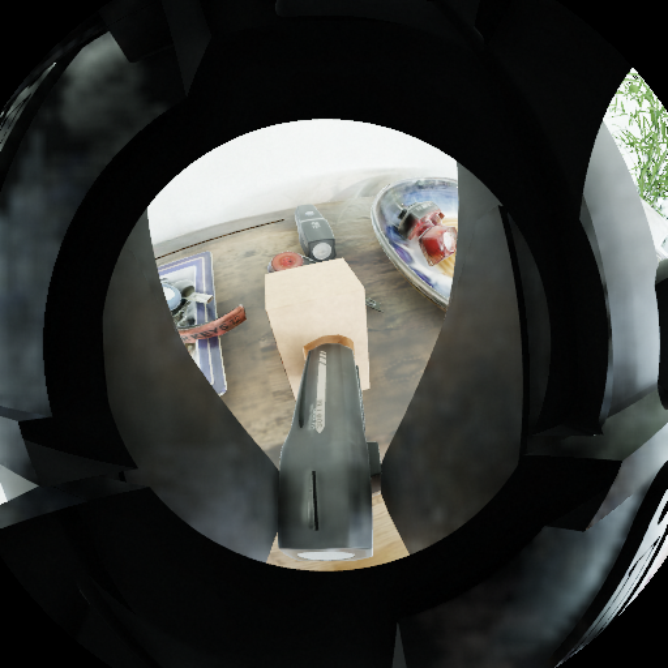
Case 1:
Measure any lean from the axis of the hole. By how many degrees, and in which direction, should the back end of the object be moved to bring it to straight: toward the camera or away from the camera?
4.6°, away from the camera
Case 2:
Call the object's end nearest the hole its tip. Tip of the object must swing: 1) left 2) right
1
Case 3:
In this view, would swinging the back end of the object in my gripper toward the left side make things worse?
Yes
